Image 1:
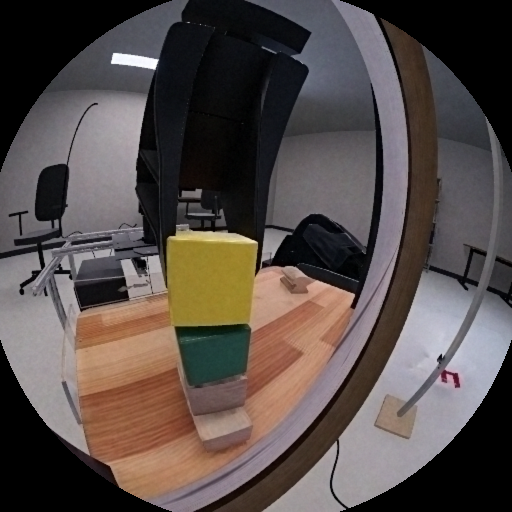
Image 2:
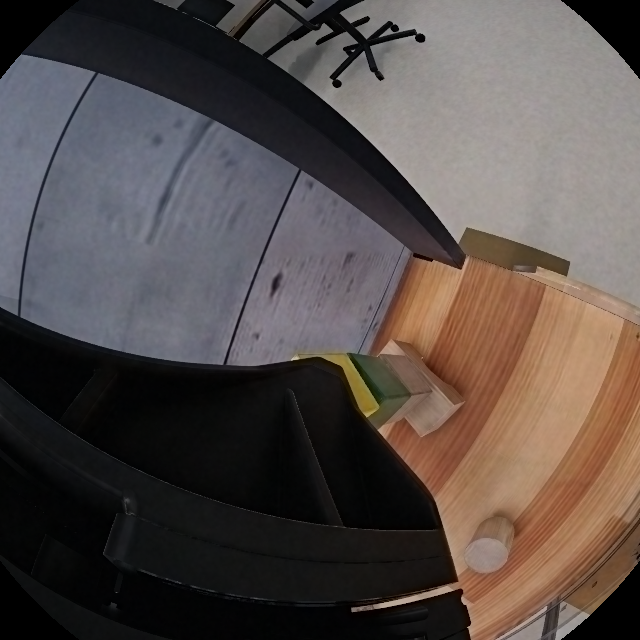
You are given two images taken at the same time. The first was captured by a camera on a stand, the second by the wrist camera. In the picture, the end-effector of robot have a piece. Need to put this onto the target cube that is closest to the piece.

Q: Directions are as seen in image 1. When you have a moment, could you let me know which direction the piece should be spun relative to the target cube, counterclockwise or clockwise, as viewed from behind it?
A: Counterclockwise
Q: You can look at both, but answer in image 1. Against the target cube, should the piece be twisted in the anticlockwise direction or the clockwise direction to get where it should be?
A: anticlockwise
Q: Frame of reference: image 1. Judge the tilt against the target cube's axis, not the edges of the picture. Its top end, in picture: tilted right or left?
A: right
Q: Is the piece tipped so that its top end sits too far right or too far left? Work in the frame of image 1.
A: right
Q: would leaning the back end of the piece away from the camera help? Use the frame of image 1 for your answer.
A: no
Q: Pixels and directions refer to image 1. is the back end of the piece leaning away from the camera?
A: yes
